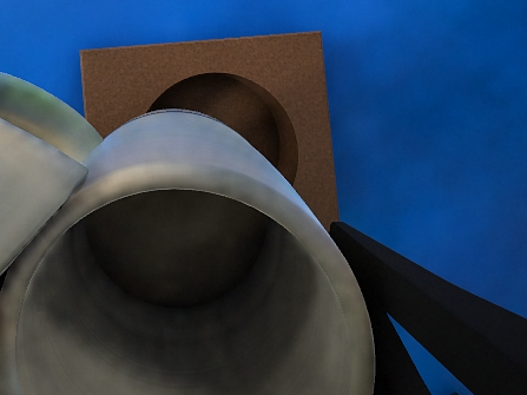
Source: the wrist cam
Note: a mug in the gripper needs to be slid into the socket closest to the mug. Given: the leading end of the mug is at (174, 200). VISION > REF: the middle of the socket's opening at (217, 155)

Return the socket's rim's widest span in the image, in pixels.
167 px
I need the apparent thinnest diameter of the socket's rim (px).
163 px
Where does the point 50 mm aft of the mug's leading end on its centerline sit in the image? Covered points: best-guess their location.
(178, 247)
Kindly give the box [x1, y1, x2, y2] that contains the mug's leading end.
[83, 109, 266, 293]
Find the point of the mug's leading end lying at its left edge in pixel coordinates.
(83, 199)
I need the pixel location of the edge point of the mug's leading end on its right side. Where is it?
(266, 201)
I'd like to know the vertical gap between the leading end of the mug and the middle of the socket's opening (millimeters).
23 mm
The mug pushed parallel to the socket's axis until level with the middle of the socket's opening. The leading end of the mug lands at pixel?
(169, 186)
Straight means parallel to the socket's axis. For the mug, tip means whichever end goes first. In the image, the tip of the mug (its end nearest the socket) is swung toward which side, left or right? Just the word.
right
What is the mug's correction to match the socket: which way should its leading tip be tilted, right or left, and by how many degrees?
Left, 5 degrees
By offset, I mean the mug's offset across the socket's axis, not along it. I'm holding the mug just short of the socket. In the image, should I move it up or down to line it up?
up
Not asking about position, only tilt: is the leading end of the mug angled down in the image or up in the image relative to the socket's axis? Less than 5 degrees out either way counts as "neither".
neither
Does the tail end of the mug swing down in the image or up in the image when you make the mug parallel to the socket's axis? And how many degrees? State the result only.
0 degrees
